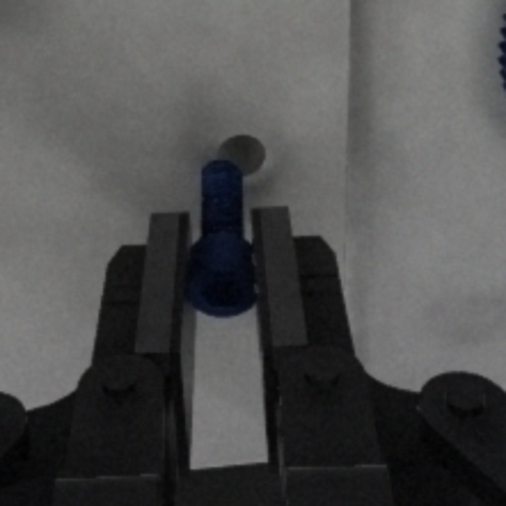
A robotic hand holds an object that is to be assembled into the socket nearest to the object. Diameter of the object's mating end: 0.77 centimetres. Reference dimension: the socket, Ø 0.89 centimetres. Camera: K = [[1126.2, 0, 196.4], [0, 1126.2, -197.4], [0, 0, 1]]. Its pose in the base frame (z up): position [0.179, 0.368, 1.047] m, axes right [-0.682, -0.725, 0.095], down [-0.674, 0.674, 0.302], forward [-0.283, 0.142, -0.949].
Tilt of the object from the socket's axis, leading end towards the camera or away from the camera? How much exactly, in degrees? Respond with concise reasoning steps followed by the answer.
If it were straight, the object would be seen about 36° from end-on
It's seen about 46° from end-on
Its back end leans 46 - 36 = 10° away from the camera, so its leading end points towards the camera
Answer: 10° towards

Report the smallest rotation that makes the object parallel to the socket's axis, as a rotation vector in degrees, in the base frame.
[12, 3, 0]

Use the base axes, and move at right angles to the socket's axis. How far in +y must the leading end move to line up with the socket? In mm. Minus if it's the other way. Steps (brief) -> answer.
Move right ≈ 4.2 mm, along [-0.54, -0.84, 0.00]
Move away from the camera ≈ -1.9 mm, along [-0.84, 0.54, 0.00]
y: 4.2 × -0.84 + -1.9 × 0.54 = -4.6 mm
Answer: -4.6

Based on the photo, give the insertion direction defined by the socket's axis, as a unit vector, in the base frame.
[0.00, 0.00, -1.00]

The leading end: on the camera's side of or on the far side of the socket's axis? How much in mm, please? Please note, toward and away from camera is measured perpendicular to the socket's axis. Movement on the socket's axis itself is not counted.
1.9 mm to the far side

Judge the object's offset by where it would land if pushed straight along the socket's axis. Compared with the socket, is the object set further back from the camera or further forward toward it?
Further back

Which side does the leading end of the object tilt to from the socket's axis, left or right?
Right

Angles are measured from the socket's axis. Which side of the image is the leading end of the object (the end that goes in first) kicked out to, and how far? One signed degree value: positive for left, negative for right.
-8°
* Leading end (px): [221, 173]
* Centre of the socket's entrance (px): [241, 156]
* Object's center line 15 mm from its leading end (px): [222, 238]
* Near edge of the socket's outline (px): [237, 136]
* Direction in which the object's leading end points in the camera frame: [0.02, -0.47, 0.88]
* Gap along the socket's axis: 1.3 mm
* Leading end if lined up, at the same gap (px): [242, 160]
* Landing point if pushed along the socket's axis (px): [221, 169]
